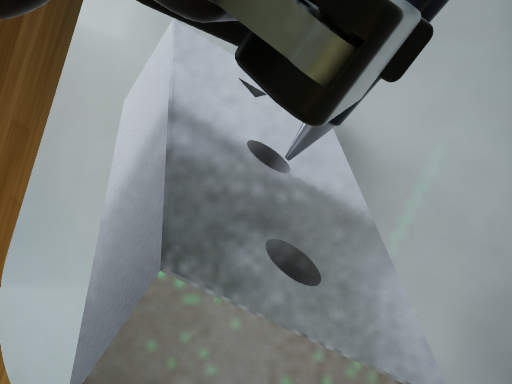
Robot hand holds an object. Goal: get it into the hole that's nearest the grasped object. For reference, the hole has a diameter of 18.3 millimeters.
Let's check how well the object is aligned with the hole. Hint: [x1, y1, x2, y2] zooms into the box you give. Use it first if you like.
[230, 100, 340, 210]
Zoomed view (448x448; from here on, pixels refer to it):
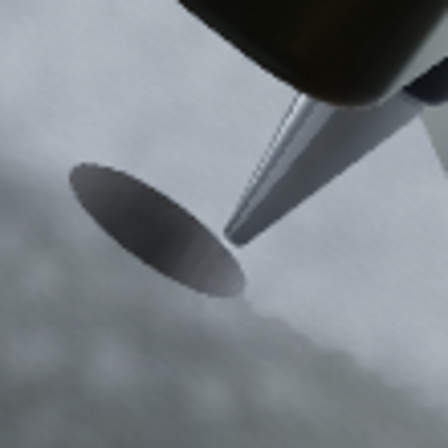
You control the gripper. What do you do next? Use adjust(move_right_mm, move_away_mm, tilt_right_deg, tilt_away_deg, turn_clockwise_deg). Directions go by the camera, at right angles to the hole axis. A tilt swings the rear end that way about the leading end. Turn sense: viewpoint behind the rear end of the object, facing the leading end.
adjust(-5.5, 4.0, -5, -6, 0)
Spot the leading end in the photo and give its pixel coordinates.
[230, 242]
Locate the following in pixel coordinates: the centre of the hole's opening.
[158, 230]
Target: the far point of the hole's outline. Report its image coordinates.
[178, 204]
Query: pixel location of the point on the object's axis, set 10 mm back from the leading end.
[307, 152]
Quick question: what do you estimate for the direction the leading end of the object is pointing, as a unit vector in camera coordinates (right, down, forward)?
[-0.63, 0.73, 0.27]
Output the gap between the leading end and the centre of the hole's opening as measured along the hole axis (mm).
4.2 mm
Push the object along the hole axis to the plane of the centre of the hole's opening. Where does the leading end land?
[202, 280]
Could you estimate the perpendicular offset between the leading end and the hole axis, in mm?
6.8 mm
